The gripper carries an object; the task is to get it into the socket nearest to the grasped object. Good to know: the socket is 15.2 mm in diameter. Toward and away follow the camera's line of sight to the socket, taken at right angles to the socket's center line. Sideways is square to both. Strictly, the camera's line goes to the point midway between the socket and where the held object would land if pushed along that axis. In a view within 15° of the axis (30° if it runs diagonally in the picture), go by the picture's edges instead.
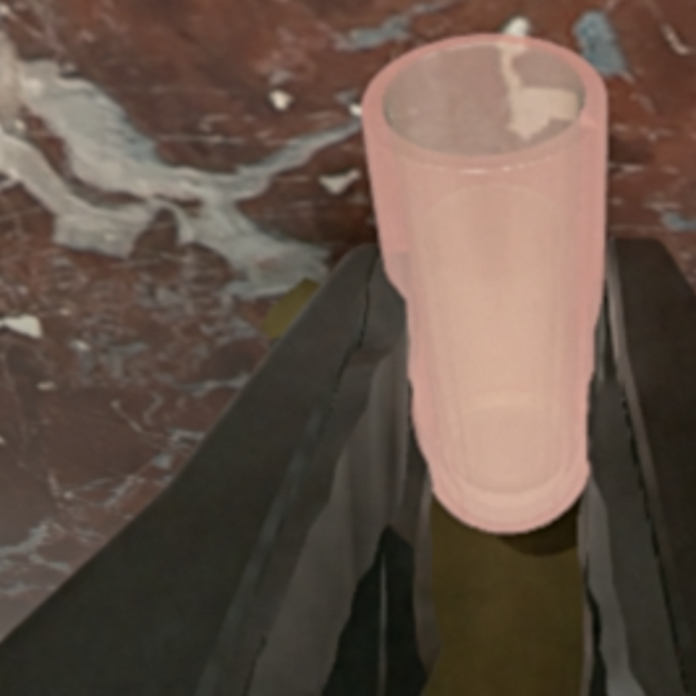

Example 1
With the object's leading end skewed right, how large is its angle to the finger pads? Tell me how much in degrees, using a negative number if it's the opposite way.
0

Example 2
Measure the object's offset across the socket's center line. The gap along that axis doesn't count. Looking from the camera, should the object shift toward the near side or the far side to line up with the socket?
Far side

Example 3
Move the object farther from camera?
Yes

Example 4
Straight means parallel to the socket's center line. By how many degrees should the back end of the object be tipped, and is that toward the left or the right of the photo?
22°, toward the left.

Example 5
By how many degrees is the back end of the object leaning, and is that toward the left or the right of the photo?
22°, toward the right.
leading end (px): [508, 459]
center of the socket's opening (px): [556, 480]
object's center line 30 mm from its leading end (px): [488, 172]
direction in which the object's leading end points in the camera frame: [0.03, 0.70, 0.71]
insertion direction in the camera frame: [0.47, 0.61, 0.64]
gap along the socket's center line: 9.5 mm
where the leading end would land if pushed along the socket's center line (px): [559, 512]
